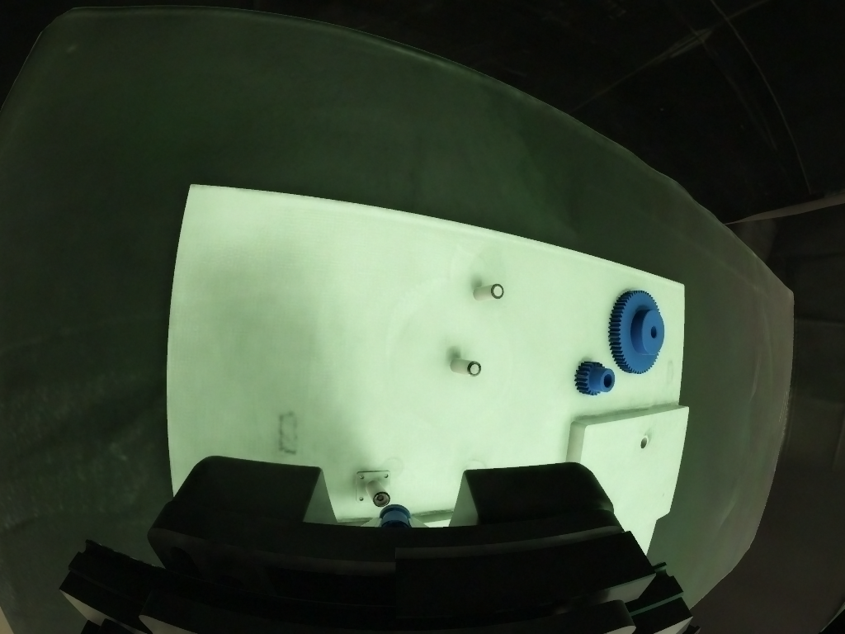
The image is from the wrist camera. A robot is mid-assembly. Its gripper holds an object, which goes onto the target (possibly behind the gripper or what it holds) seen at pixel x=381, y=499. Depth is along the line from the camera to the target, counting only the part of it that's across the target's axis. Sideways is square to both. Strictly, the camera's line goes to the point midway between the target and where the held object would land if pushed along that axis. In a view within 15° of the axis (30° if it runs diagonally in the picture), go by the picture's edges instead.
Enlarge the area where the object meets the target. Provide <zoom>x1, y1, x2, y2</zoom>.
<zoom>330, 450, 430, 550</zoom>
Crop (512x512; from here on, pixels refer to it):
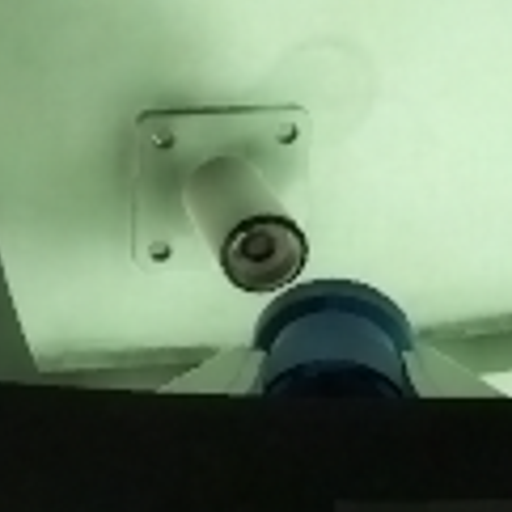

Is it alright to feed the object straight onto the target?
Not yet. Tilt the object's tail end 16 degrees to the right and 10 degrees away from the viewer, pivoting on its leading end. Shift the object 0.6 mm to the left and 5.9 mm toward the viewer. Then push it straight on.

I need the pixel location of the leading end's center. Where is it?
[333, 344]

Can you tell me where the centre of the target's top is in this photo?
[265, 256]

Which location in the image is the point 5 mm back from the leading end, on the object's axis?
[333, 371]

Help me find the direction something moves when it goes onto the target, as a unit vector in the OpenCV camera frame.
[-0.37, 0.02, 0.93]

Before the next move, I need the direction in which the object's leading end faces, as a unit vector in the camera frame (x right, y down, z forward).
[-0.06, 0.05, 1.00]

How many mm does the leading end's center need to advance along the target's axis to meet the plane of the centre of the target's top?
9.7 mm

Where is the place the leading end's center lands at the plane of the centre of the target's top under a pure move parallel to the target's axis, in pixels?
[300, 297]
